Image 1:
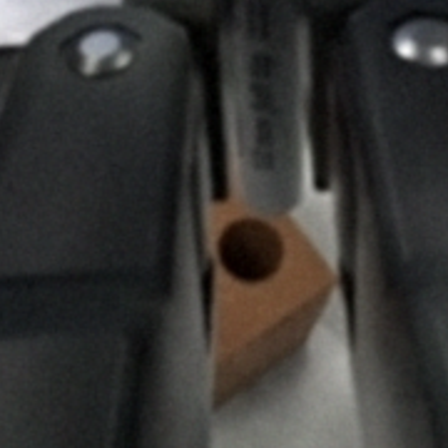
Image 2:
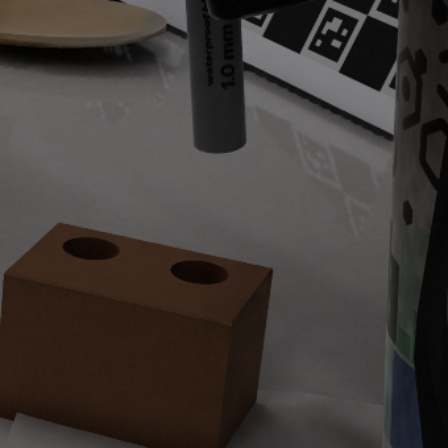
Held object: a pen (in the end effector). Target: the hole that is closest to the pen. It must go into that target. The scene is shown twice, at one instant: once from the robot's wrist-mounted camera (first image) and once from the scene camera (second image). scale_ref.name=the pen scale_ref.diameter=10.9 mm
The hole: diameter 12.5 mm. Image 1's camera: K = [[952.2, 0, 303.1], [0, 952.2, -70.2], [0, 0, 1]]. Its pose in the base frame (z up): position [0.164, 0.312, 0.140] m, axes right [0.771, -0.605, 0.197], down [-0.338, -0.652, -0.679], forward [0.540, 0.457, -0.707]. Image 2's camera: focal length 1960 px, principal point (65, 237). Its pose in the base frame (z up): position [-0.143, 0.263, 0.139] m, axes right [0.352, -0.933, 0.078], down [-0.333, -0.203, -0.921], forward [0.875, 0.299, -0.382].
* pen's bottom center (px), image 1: (271, 184)
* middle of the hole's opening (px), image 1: (250, 249)
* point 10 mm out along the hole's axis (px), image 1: (259, 224)
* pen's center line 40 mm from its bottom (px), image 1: (265, 28)
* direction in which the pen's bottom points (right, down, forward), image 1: [-0.01, 0.69, 0.72]
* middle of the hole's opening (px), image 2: (199, 272)
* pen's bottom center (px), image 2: (219, 141)
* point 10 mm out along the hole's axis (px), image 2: (204, 229)
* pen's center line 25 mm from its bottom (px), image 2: (214, 29)
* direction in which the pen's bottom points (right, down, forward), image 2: [0.08, 0.88, 0.48]
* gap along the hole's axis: 31.3 mm
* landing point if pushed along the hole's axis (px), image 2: (203, 280)
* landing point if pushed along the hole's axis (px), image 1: (241, 269)
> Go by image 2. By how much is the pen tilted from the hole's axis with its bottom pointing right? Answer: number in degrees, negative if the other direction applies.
9
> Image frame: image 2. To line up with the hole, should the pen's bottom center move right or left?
left
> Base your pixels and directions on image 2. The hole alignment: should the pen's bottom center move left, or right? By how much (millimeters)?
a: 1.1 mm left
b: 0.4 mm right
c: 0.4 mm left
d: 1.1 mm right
a
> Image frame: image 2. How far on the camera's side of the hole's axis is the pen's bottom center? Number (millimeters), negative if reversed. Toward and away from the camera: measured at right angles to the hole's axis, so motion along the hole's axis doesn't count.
4.1
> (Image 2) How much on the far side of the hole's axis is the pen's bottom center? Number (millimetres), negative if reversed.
-4.1
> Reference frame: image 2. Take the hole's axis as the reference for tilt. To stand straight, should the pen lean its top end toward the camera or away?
away
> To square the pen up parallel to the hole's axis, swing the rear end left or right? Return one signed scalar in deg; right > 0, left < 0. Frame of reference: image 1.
10
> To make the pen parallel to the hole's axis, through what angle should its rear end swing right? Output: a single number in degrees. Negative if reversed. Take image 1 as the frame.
10
